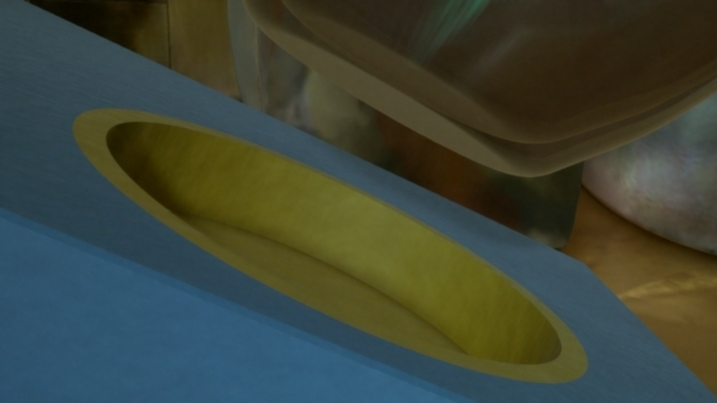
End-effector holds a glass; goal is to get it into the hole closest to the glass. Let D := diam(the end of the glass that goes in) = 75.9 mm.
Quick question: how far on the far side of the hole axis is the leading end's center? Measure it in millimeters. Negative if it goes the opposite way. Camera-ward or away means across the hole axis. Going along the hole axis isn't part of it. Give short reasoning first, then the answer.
Leading end at [388, 103], hole at [345, 233]
Gap along the axis ≈ 22.2 mm
Pushed straight in, it lands at [328, 227]
Its miss has a component of 1.9 px closer to the camera
Scale that way ≈ 1.35 px/mm
Offset = 1.9 / 1.35 = 1.4 mm
So: -1.4

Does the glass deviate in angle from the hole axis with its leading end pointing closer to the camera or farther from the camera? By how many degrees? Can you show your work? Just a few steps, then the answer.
If it were straight, the glass would be seen about 85° from end-on
It's seen about 96° from end-on
Its rear end leans 96 - 85 = 11° farther from the camera, so its leading end points closer to the camera
So: closer, 11°

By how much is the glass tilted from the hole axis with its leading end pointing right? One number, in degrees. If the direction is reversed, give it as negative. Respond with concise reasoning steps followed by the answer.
Leading end at [388, 103]
10 mm back along its center line: [420, 47]
If it were straight, that would be at [417, 44]
The difference has a component of 3.5 px right
At about 6.48 px/mm, that's 3.5 / 6.48 = 0.5 mm
Its rear end leans asin(0.5 / 10) = 3° that way, so its leading end points left
So: -3
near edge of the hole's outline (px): [317, 297]
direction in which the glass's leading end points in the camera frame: [-0.49, 0.87, 0.01]
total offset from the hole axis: 3.3 mm
